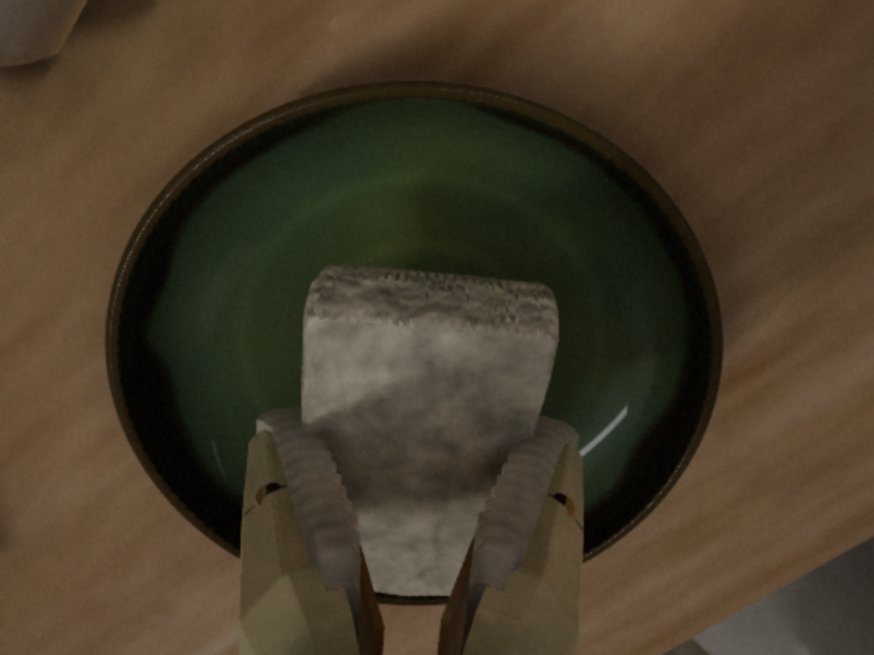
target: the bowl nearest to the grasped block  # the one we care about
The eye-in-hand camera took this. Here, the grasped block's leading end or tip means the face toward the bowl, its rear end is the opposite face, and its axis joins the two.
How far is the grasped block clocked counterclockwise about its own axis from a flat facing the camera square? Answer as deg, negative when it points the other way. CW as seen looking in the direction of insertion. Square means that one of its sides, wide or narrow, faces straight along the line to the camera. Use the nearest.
-2

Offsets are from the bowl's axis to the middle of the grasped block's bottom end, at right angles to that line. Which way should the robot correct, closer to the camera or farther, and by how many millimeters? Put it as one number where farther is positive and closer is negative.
-3.4 mm

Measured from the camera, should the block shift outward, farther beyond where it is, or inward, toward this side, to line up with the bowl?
Inward

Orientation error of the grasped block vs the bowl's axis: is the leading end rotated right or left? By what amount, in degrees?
1° right

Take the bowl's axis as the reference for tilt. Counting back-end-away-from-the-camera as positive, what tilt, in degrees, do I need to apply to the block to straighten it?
-4 degrees

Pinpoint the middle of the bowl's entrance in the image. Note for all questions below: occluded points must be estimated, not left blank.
(422, 395)

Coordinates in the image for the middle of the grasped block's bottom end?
(422, 413)

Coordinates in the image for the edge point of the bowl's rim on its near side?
(434, 96)

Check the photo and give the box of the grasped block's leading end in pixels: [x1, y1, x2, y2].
[322, 258, 547, 532]

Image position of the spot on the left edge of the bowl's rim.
(121, 386)

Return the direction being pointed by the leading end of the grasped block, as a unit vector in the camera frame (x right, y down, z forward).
[-0.02, -0.48, 0.87]

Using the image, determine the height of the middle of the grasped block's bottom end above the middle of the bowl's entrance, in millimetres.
5.5

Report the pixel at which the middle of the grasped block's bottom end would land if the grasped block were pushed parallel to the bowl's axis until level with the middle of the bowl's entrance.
(423, 403)
